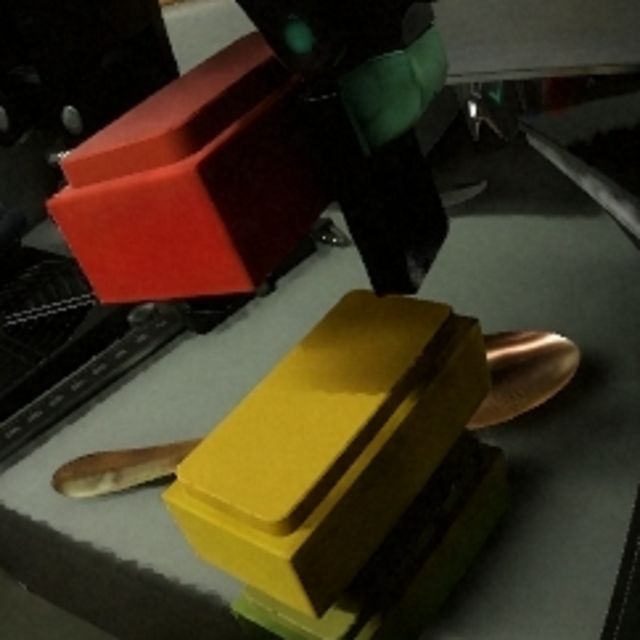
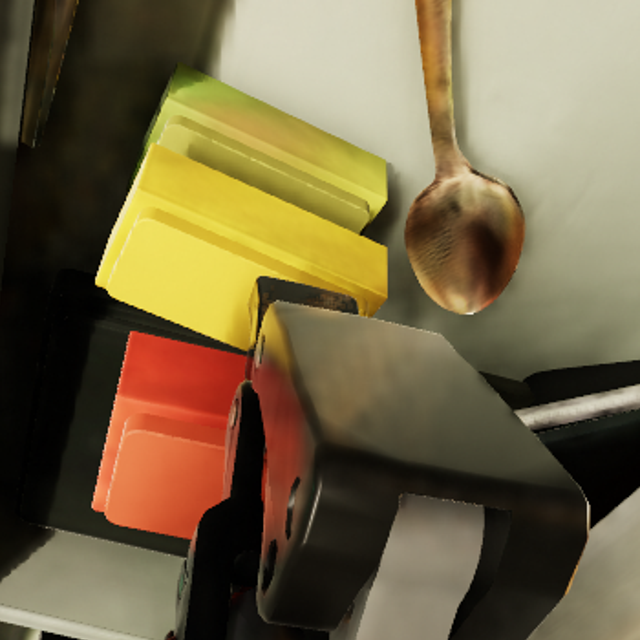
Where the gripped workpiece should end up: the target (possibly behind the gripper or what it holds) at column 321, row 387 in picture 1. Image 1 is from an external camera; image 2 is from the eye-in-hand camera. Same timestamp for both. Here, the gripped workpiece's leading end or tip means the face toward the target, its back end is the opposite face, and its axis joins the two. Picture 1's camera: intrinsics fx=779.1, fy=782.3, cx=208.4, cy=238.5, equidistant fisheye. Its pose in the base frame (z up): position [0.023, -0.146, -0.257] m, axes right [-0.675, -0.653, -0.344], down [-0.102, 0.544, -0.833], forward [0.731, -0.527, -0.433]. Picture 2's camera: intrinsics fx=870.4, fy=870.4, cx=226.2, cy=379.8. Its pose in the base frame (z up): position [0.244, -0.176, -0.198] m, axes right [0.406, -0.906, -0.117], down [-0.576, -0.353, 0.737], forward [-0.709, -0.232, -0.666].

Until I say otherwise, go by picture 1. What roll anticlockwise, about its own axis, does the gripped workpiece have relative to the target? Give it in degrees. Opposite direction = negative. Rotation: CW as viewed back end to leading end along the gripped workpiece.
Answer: 10.7
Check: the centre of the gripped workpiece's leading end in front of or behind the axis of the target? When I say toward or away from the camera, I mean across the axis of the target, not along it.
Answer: behind
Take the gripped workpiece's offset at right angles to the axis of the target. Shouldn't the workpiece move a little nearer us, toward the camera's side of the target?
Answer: Yes
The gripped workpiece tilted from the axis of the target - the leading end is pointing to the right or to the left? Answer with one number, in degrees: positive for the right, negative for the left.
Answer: 4.5
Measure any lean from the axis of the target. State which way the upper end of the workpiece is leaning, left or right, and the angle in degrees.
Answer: Left, 4.5 degrees
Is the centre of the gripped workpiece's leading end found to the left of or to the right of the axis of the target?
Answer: right
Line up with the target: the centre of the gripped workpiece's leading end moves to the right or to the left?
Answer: left
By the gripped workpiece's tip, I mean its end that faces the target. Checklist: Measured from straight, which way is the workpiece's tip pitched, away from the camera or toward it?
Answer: The tip is pitched 6.4° toward the camera.
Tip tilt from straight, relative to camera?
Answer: 6.4° toward the camera.
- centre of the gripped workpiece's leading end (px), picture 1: (274, 194)
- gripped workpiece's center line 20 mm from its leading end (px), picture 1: (226, 90)
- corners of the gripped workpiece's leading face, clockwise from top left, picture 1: (101, 305), (285, 134), (417, 103), (256, 293)
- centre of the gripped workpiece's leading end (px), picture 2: (268, 421)
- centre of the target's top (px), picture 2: (236, 304)
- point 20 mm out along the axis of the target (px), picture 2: (226, 366)
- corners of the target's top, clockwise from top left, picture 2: (139, 213), (374, 314), (318, 382), (101, 295)
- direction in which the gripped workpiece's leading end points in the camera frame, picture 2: [0.05, -0.66, 0.75]
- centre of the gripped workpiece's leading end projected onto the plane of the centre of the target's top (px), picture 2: (281, 306)
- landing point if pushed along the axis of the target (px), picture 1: (329, 350)
